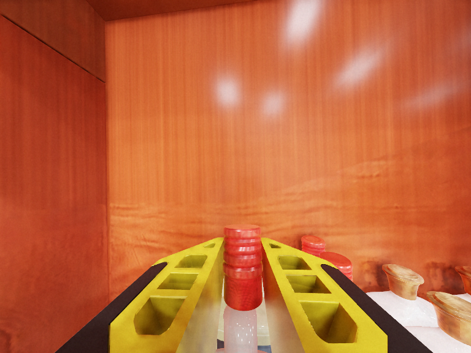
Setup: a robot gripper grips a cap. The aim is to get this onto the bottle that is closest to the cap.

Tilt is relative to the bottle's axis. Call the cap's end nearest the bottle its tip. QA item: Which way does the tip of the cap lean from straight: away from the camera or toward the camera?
The tip leans 12° toward the camera.
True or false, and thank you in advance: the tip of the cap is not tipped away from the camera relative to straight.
True
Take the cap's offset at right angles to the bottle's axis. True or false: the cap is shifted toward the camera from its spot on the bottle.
True
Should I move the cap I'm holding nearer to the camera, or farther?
I should move it farther.
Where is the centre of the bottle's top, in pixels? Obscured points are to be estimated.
[240, 313]
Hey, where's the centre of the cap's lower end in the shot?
[243, 297]
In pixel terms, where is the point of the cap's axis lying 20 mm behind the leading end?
[242, 256]
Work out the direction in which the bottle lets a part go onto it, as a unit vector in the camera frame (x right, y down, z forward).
[0.02, 1.00, -0.01]
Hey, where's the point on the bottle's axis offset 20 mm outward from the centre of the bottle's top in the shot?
[239, 277]
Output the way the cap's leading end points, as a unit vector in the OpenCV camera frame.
[0.01, 0.98, -0.21]
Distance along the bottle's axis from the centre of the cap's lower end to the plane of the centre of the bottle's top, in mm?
11 mm
